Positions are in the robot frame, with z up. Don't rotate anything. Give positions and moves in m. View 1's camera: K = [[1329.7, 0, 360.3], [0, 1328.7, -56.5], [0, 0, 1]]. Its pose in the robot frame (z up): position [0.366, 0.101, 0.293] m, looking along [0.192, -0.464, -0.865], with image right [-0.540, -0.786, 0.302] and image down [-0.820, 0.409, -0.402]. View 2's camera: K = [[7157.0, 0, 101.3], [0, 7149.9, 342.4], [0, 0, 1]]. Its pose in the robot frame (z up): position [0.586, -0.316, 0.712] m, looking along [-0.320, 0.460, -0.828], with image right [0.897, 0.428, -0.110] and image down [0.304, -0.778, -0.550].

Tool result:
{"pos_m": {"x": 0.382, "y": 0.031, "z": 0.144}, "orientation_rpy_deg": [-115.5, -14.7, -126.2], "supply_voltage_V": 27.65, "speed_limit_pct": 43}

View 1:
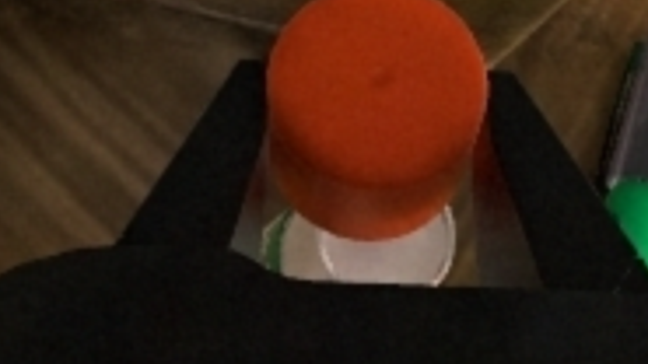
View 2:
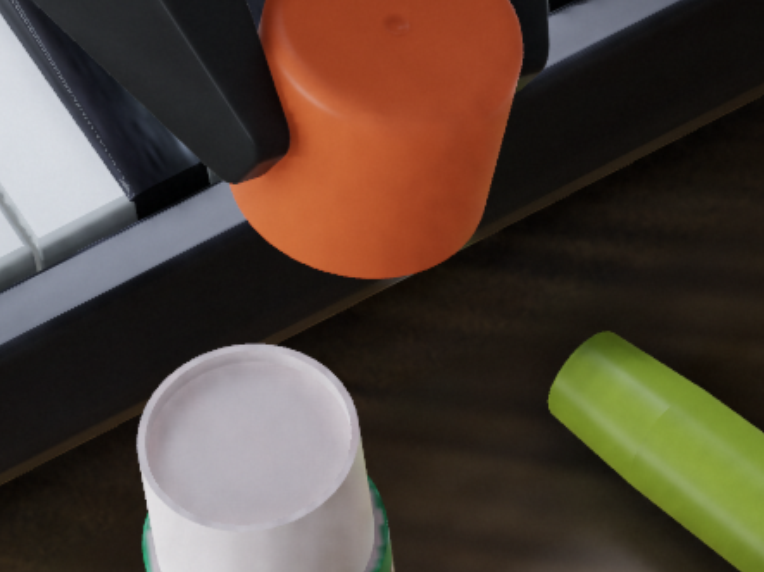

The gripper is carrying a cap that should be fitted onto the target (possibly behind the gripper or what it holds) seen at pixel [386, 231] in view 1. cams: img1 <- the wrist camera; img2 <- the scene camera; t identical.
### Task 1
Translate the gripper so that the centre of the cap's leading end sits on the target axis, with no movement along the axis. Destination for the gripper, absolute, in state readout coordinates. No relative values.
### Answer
{"x": 0.371, "y": 0.020, "z": 0.144}

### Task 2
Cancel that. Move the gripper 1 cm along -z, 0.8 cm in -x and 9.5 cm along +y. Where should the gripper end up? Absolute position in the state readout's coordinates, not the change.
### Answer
{"x": 0.374, "y": 0.126, "z": 0.134}

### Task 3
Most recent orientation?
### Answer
[-115.5, -14.7, -126.2]
